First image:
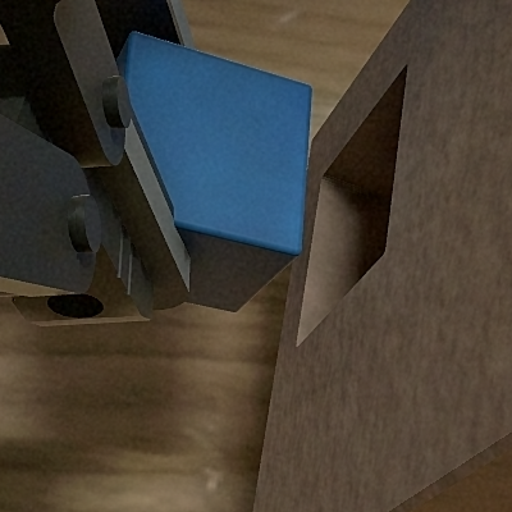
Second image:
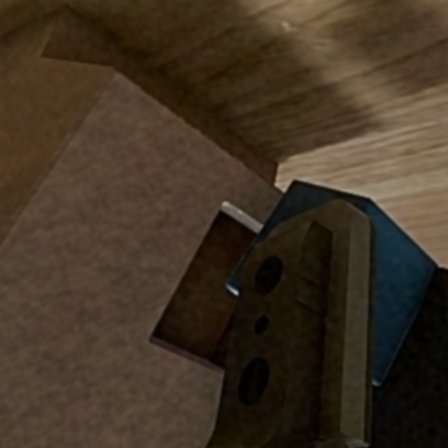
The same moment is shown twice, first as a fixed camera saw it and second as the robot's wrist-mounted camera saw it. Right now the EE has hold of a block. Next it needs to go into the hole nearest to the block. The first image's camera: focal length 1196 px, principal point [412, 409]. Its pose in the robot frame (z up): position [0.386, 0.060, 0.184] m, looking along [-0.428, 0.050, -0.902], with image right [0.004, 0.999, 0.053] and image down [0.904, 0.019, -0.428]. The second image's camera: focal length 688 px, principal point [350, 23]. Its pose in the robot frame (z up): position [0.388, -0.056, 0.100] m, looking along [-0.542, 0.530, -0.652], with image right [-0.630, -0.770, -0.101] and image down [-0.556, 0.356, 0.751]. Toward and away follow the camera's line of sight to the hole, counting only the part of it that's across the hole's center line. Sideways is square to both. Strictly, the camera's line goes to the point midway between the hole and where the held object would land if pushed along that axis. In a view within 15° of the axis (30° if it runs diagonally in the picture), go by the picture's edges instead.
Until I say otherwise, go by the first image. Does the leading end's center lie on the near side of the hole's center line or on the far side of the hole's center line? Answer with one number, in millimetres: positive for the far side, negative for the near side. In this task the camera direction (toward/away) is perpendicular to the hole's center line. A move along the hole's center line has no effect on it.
12.1

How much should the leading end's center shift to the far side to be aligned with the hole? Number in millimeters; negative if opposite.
-12.1
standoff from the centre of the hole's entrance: 7.4 mm
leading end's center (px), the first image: [274, 204]

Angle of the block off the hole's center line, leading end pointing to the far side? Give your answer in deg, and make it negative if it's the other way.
5

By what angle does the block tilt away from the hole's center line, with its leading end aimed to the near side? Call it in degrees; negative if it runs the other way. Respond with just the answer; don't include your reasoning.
-5
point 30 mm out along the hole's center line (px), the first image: [131, 131]
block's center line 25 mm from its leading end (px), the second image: [375, 292]
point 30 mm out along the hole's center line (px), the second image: [336, 343]
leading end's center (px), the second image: [297, 260]
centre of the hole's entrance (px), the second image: [235, 294]
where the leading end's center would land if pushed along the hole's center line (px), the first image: [321, 221]
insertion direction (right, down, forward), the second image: [-0.72, -0.02, 0.70]
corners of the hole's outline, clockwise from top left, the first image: [408, 61], [385, 252], [295, 348], [321, 176]
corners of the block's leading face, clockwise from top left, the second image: [292, 177], [360, 240], [302, 344], [223, 284]
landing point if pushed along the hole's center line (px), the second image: [275, 252]
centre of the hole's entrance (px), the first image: [349, 210]
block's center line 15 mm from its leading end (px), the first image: [170, 178]

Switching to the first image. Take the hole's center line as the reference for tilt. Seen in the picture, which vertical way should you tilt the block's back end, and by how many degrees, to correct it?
Up, 5°

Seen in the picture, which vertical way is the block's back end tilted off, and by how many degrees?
Down, 5°
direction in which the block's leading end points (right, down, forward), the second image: [-0.64, 0.03, 0.77]

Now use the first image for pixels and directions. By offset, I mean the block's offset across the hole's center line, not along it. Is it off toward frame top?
No

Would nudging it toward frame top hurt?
No

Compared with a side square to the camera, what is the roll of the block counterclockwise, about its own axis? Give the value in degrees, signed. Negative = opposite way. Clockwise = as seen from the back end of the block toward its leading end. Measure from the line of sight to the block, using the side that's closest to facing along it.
27

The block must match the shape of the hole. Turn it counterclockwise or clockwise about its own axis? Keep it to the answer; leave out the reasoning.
counterclockwise

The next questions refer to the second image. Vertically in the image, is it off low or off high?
High

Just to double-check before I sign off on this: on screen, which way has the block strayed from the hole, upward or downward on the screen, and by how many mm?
Upward, 11.0 mm

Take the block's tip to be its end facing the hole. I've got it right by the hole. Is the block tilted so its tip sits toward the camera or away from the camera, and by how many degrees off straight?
Tip away from the camera, 7°
